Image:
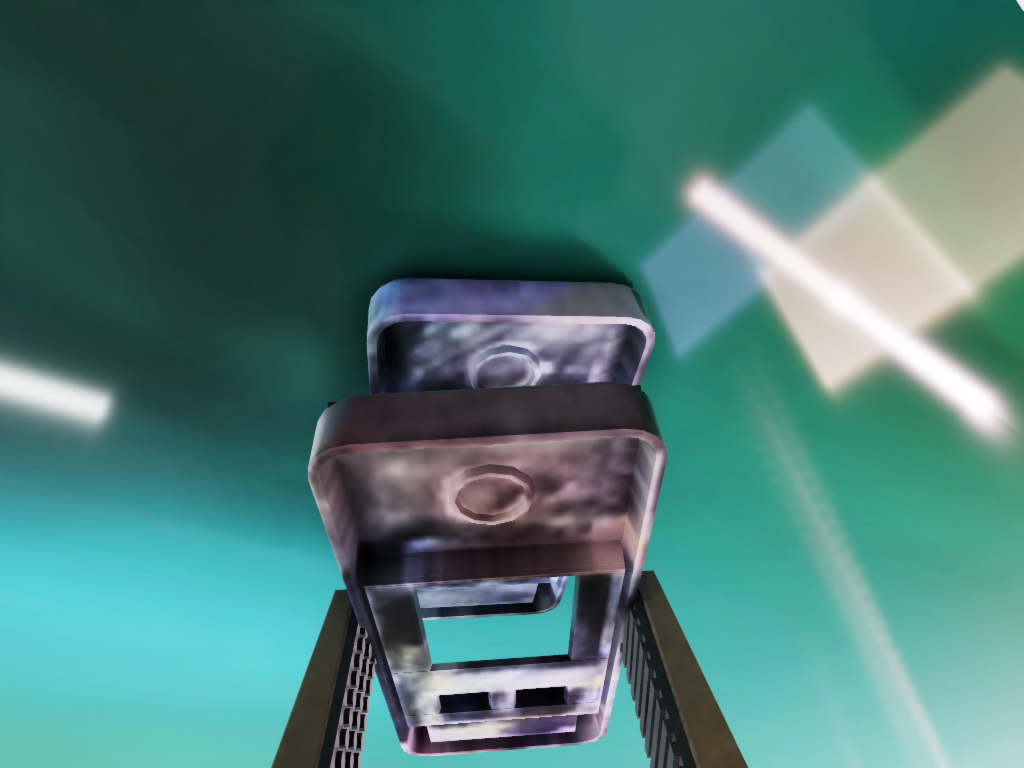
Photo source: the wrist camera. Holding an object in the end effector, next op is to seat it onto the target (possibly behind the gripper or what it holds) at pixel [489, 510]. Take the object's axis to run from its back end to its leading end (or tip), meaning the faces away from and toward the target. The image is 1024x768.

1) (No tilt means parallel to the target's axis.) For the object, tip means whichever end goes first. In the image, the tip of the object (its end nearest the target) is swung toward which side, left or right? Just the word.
right
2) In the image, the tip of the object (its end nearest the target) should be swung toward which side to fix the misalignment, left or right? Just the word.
left
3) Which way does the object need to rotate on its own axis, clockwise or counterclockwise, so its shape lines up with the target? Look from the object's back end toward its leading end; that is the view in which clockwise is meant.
Clockwise
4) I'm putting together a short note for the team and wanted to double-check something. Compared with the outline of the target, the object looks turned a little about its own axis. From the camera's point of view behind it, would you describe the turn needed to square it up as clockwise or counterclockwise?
Clockwise
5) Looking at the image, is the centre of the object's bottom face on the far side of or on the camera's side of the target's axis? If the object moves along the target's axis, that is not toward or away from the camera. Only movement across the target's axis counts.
Camera's side
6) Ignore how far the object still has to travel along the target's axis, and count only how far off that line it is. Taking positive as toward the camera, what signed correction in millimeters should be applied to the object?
-2.7 mm
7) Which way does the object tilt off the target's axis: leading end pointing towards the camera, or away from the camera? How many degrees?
4.5° away
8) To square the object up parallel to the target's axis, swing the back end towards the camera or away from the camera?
Away
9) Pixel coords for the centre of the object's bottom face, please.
(496, 592)
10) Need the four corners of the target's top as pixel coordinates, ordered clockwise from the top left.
(363, 314), (667, 318), (556, 615), (383, 624)
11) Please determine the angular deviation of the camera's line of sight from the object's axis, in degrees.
60.2
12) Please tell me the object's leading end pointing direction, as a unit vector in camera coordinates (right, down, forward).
[-0.07, -0.68, 0.73]
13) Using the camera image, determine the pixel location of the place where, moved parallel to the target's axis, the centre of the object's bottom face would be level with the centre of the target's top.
(488, 504)
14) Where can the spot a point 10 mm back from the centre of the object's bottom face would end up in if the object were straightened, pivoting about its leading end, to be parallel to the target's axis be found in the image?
(500, 635)
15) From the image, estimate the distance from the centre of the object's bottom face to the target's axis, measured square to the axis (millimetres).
2.7
